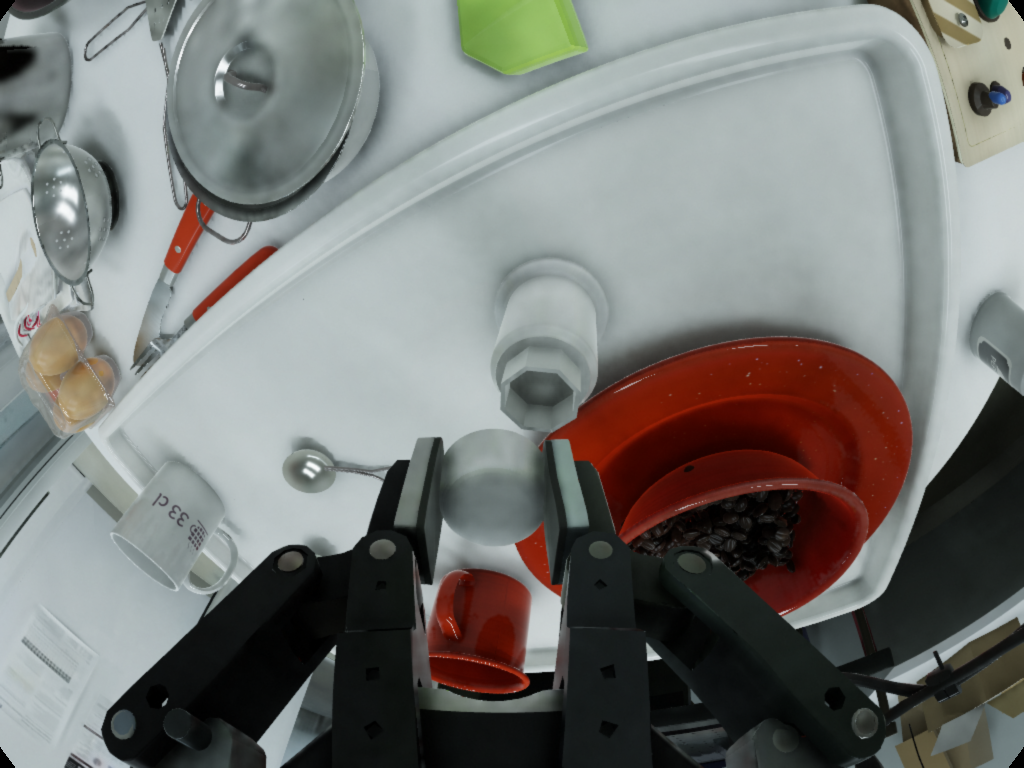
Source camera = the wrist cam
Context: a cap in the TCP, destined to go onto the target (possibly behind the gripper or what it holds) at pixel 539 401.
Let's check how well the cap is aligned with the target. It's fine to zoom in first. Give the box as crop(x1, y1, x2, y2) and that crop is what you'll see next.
crop(380, 270, 650, 540)
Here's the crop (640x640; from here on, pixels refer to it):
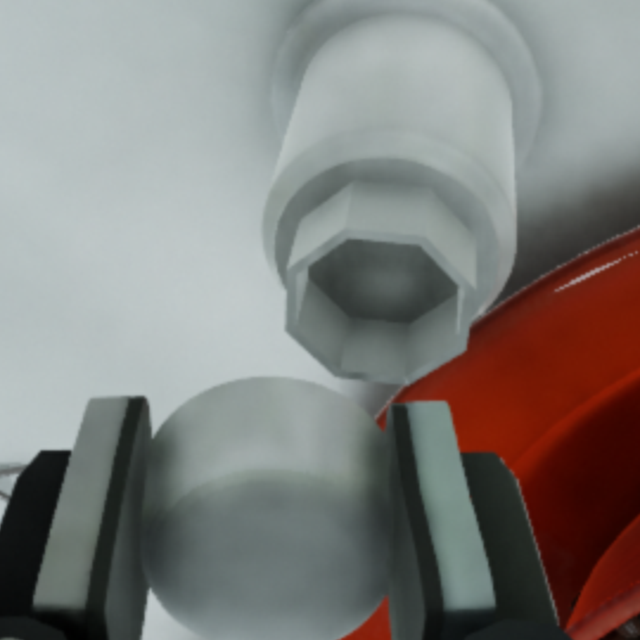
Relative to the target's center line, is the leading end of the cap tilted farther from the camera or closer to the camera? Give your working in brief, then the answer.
Leading end at (270, 490)
10 mm back along its center line: (269, 537)
If it were straight, that would be at (256, 551)
The difference has a component of 13.2 px closer to the camera
At about 5.37 px/mm, that's 13.2 / 5.37 = 2.5 mm
Its back end leans asin(2.5 / 10) = 14° that way, so its leading end points farther from the camera
Answer: Farther
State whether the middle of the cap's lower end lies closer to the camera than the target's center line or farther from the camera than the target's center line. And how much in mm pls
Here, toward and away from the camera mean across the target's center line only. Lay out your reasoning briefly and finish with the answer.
Leading end at (270, 490), target at (378, 311)
Gap along the axis ≈ 21.9 mm
Pushed straight on, it lands at (295, 377)
Its miss has a component of 80.3 px farther from the camera
Scale that way ≈ 5.72 px/mm
Offset = 80.3 / 5.72 = 14.0 mm
Answer: Farther, 14.0 mm
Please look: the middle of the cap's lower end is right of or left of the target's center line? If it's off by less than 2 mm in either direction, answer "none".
Left
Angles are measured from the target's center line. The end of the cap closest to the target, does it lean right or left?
It leans left.
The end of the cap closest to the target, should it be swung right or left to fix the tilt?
It should be swung right.
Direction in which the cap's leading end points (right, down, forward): [-0.03, -0.36, 0.93]
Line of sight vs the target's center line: 37°
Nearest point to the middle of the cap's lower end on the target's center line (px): (362, 424)
